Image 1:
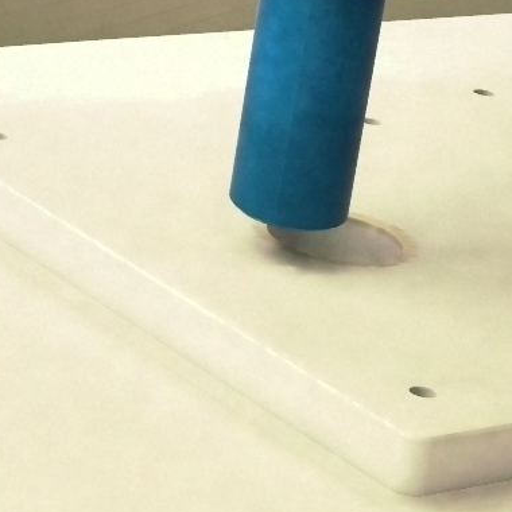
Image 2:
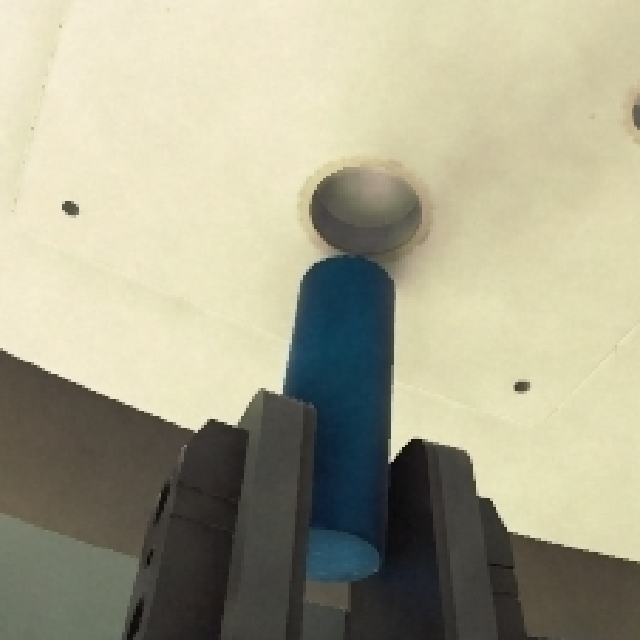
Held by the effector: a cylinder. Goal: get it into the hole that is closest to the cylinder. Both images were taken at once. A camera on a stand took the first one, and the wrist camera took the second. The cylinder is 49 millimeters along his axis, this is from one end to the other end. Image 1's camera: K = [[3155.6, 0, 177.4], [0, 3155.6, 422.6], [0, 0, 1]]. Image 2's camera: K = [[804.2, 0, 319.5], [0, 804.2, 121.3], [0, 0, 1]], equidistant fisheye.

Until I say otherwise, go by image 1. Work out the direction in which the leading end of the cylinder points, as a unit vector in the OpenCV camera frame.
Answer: [-0.14, 0.90, 0.42]

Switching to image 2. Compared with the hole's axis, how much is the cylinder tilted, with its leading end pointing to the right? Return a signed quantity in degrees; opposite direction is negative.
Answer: -1

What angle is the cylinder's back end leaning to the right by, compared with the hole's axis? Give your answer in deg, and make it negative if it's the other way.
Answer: 1

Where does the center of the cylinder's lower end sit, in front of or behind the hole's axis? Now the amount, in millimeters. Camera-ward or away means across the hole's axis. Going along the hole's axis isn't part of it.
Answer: 11.6 mm behind

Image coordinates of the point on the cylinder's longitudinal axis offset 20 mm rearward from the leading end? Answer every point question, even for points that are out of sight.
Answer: (339, 382)

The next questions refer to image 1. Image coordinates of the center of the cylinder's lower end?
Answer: (287, 209)

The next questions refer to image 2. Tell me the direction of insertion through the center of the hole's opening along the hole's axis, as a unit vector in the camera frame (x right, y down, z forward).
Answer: [0.10, -0.49, 0.87]

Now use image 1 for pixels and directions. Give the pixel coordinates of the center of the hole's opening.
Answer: (335, 235)

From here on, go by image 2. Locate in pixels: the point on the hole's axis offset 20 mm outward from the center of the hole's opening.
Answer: (357, 296)

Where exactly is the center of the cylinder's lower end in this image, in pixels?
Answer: (347, 289)

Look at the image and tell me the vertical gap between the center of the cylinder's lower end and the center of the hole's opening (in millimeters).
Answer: 5.7

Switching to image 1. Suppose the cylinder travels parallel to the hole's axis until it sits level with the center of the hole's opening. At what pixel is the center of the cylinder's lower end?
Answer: (280, 251)

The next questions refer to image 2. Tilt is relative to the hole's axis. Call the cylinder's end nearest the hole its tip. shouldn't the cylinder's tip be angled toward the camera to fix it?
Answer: no

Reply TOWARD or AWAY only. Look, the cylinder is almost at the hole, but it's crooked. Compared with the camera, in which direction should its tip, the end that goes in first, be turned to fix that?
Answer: AWAY

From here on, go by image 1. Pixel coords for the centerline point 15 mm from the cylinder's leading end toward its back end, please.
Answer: (306, 99)

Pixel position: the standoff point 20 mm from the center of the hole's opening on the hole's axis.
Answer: (361, 90)

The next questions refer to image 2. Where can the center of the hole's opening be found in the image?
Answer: (365, 213)

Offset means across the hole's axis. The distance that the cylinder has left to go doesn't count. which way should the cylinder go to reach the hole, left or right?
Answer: right

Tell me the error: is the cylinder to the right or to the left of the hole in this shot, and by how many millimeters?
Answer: To the left, 1.6 millimeters

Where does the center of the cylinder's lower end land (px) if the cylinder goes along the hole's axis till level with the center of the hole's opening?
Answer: (350, 267)

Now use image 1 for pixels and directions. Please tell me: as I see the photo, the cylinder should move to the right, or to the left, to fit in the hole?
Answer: To the right

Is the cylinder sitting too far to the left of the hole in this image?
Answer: Yes
